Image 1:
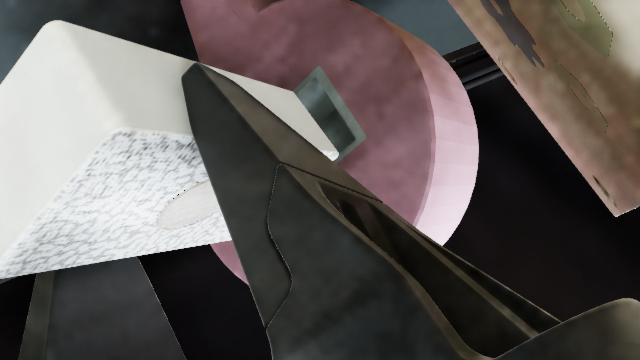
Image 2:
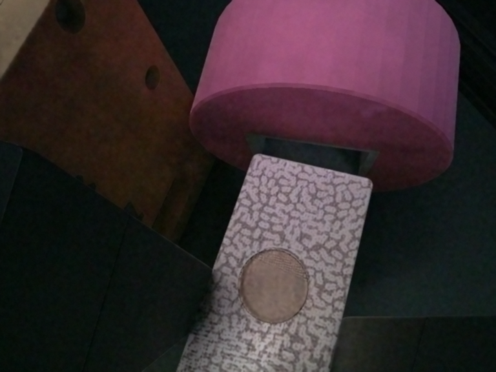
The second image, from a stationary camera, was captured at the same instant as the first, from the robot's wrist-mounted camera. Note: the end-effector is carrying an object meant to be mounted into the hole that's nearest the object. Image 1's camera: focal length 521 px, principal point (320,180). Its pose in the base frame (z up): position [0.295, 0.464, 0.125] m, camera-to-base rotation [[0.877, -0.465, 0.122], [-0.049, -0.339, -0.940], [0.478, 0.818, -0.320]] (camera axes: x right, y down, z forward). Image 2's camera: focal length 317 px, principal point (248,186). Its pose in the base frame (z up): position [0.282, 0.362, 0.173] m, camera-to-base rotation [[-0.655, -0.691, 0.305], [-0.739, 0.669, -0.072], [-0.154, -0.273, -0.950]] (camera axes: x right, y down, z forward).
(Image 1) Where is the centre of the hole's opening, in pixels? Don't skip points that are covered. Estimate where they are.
(289,149)
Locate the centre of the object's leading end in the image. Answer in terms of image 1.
(270,166)
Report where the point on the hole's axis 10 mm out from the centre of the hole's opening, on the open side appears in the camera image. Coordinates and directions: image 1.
(266,147)
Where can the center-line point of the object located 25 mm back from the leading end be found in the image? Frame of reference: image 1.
(210,164)
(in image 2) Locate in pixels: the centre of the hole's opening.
(308,156)
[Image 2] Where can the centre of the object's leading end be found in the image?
(311,177)
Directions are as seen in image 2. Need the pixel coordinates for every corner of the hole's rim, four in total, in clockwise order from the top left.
(252,135), (370,152), (357,174), (260,159)
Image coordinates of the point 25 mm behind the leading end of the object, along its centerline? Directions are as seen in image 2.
(289,251)
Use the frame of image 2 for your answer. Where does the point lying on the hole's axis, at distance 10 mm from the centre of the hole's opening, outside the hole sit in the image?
(303,183)
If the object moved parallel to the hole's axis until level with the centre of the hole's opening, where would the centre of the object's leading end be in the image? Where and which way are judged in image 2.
(316,152)
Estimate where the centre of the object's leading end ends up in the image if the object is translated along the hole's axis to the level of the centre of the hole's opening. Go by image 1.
(290,167)
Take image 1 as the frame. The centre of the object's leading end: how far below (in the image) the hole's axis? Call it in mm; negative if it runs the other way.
5.1
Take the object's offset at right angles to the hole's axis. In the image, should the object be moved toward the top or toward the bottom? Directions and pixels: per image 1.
Top
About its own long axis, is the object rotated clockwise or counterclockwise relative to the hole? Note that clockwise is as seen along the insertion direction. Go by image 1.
Counterclockwise
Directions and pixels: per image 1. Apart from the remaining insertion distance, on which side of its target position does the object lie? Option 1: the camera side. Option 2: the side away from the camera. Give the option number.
1
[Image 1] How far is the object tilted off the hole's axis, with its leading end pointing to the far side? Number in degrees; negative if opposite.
7
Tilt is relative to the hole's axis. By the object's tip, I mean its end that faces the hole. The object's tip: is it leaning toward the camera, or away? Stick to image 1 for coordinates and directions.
away
